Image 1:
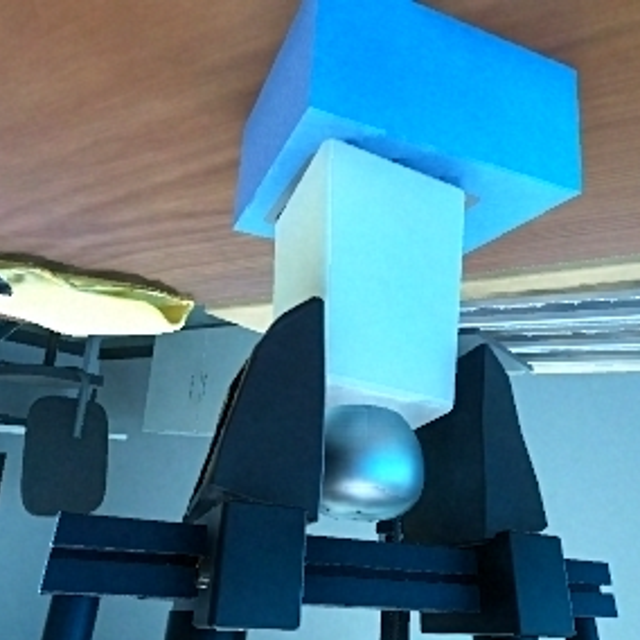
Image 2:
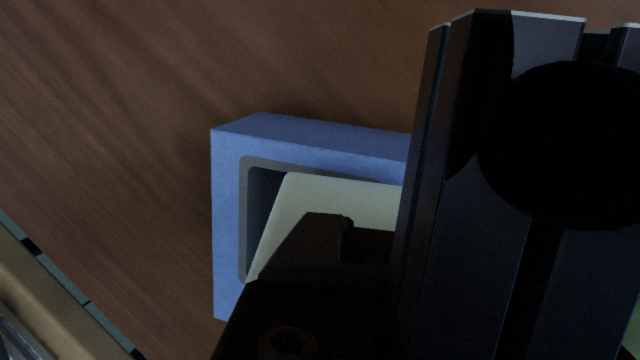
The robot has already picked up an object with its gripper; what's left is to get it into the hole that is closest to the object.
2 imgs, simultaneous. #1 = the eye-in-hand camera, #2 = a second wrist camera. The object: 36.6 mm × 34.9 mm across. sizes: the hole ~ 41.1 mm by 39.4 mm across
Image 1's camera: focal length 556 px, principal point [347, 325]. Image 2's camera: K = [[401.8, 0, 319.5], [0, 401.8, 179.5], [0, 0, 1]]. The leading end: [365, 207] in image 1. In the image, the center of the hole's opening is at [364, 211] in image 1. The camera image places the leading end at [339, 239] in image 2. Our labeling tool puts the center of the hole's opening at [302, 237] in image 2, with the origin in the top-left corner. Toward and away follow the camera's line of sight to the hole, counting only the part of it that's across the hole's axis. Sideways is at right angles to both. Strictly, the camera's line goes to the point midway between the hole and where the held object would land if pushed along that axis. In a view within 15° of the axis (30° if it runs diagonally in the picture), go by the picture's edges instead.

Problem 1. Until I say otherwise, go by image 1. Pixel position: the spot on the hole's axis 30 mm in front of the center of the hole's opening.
[359, 315]
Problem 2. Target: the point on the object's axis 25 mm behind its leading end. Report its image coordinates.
[362, 292]
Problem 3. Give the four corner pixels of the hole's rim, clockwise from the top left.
[321, 159], [468, 200], [395, 248], [273, 220]
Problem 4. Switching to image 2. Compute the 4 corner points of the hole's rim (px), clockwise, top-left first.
[247, 164], [372, 189], [356, 308], [245, 277]
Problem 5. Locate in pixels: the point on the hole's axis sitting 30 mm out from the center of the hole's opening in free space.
[258, 290]
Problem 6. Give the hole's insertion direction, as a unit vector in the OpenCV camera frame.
[0.32, -0.31, 0.89]
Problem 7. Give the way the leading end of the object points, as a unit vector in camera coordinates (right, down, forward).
[0.08, -0.25, 0.96]
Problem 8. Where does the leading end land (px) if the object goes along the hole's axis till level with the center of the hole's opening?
[345, 230]
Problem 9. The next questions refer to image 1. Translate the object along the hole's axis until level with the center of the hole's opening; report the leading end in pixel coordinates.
[366, 186]
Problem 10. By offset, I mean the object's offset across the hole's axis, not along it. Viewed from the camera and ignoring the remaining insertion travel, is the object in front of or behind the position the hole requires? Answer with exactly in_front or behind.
in_front
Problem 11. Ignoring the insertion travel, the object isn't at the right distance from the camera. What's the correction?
Move it farther from the camera.
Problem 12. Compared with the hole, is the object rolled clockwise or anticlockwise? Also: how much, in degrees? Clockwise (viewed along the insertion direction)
0.9° clockwise
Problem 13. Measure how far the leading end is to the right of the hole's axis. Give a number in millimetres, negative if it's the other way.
0.2
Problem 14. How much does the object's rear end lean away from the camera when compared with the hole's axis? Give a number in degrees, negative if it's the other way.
-14.8
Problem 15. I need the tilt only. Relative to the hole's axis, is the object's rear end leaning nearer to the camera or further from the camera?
nearer
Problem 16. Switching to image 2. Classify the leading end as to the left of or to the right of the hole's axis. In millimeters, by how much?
9.1 mm right
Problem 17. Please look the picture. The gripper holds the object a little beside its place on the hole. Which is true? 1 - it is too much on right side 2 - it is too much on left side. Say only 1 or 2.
1
